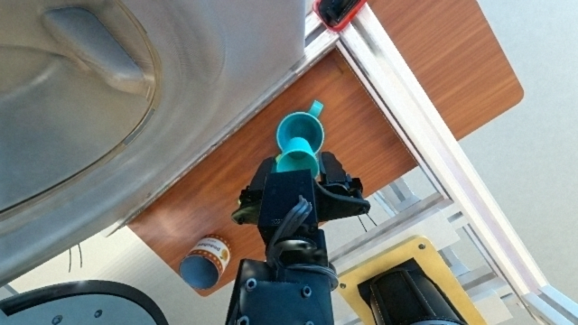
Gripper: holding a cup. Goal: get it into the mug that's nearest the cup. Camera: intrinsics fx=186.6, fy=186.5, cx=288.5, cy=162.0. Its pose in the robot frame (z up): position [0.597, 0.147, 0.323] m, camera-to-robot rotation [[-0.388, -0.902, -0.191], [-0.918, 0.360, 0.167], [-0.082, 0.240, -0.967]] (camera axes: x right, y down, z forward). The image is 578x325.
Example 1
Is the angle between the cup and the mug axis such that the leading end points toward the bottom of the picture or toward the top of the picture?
up
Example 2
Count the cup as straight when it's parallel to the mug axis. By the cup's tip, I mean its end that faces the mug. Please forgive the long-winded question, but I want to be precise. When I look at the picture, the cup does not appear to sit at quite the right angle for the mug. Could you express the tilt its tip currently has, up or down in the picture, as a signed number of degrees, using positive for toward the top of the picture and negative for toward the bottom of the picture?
+12°
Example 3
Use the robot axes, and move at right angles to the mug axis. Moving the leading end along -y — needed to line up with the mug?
yes
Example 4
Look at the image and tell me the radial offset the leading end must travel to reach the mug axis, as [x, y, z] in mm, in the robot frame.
[12.2, -7.7, 0.0]
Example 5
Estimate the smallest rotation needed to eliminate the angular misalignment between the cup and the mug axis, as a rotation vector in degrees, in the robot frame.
[3, 12, 0]
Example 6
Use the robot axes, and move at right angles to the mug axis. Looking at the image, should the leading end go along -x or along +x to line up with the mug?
+x
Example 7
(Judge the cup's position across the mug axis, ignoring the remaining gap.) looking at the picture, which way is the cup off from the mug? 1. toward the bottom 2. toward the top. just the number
1
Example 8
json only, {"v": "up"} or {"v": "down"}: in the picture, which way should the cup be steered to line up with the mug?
{"v": "up"}
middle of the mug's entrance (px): (299, 136)
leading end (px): (297, 148)
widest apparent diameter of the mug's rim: 45 px
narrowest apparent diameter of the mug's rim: 44 px
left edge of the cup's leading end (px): (285, 148)
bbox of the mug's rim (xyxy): [278, 113, 322, 158]
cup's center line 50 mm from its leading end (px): (297, 167)
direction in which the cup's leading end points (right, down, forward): [0.04, -0.44, 0.90]
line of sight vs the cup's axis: 22 degrees
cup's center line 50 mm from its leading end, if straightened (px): (295, 157)
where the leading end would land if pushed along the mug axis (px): (297, 147)
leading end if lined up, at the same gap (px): (299, 137)
